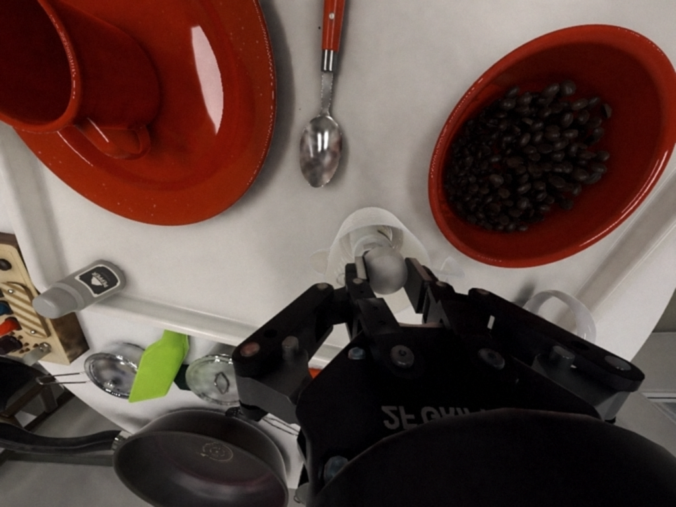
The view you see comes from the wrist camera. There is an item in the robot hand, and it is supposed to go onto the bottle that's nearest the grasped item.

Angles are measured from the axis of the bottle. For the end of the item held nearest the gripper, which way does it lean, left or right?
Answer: right

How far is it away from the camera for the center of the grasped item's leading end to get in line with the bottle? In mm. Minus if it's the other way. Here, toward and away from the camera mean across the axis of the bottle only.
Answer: 7.3

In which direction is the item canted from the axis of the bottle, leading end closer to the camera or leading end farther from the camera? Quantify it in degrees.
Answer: 3 deg farther
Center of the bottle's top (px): [373, 261]
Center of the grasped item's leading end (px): [382, 267]
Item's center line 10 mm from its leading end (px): [385, 273]
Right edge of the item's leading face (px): [405, 263]
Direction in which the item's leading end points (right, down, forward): [0.01, -0.35, 0.94]
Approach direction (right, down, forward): [0.07, -0.41, 0.91]
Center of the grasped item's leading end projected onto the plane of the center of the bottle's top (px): [379, 252]
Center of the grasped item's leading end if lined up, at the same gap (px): [375, 277]
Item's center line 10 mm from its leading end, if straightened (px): [384, 274]
